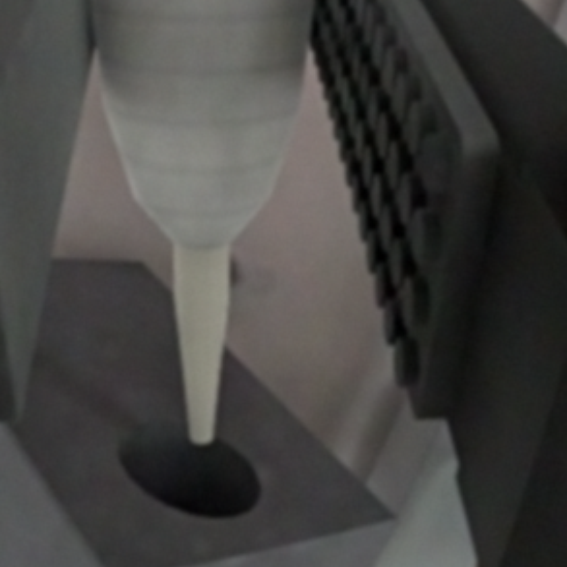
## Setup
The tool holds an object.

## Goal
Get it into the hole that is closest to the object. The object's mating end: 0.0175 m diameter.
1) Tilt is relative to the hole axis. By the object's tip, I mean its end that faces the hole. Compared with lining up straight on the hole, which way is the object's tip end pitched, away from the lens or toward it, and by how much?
Away from the lens, 5°
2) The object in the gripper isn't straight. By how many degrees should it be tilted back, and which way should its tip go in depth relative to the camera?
5°, tip toward the camera
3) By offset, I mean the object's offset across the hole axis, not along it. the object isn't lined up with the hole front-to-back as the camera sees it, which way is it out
back, away from the camera
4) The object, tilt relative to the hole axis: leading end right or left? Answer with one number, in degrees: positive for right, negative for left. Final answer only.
19
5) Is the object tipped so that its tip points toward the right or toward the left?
Its tip points toward the right.
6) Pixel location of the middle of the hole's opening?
[190, 467]
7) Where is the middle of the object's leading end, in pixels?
[201, 437]
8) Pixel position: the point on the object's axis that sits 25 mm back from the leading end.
[202, 262]
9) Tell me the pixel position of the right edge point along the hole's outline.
[260, 497]
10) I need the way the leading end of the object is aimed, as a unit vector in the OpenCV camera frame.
[0.00, 0.93, 0.36]
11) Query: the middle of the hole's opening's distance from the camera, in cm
13.0 cm
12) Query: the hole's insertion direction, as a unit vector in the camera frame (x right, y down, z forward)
[-0.34, 0.88, 0.33]
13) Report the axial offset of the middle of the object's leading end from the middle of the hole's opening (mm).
4
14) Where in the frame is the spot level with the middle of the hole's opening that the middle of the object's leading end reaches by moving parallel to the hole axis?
[189, 463]
